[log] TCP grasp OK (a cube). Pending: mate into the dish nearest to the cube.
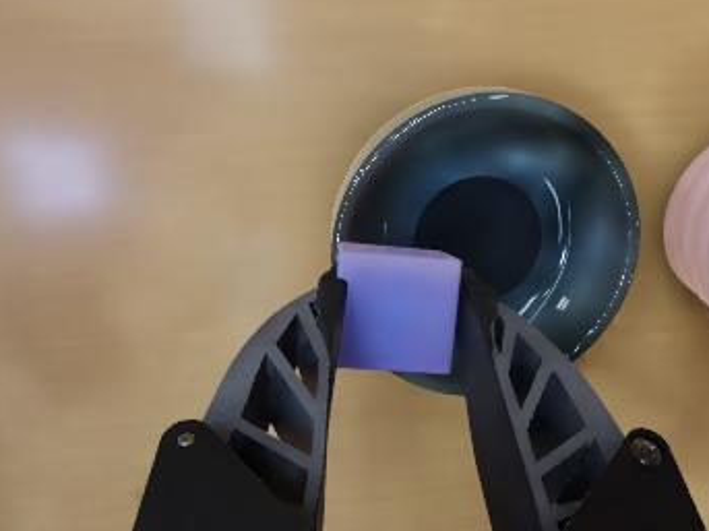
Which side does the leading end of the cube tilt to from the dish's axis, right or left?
Left

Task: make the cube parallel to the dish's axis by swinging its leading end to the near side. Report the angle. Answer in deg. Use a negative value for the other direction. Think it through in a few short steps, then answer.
If it were straight, the cube would be seen about 20° from end-on
It's seen about 10° from end-on
Its tail end leans 20 - 10 = 10° to the near side, so its leading end points to the far side
Answer: +10

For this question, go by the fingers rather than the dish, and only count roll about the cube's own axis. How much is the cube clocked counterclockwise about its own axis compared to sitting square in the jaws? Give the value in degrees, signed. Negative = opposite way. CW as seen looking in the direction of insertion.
-2
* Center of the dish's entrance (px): (490, 258)
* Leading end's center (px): (387, 295)
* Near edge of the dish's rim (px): (443, 118)
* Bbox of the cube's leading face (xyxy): [331, 241, 442, 347]
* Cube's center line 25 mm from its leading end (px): (395, 311)
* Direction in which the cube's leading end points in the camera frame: [-0.15, -0.13, 0.98]
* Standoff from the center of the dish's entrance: 6.9 mm
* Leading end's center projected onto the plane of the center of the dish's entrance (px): (386, 287)
